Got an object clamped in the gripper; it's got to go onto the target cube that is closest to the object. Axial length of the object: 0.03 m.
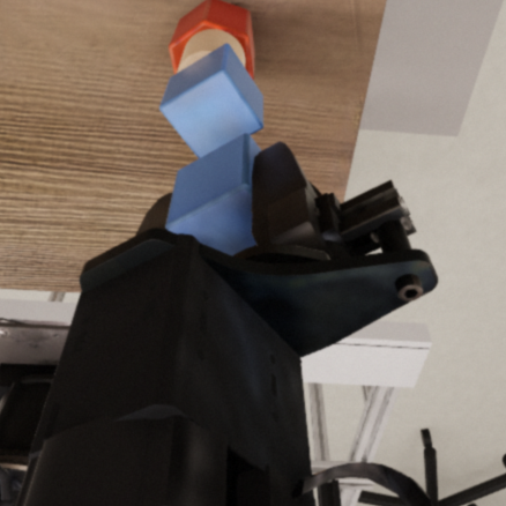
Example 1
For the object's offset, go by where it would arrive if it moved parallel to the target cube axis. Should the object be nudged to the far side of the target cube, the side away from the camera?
No

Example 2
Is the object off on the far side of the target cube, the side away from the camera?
Yes

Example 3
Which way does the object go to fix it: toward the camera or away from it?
Toward the camera, 8.4 mm.

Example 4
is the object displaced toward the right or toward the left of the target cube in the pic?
toward the right

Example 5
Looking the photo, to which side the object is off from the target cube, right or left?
Right
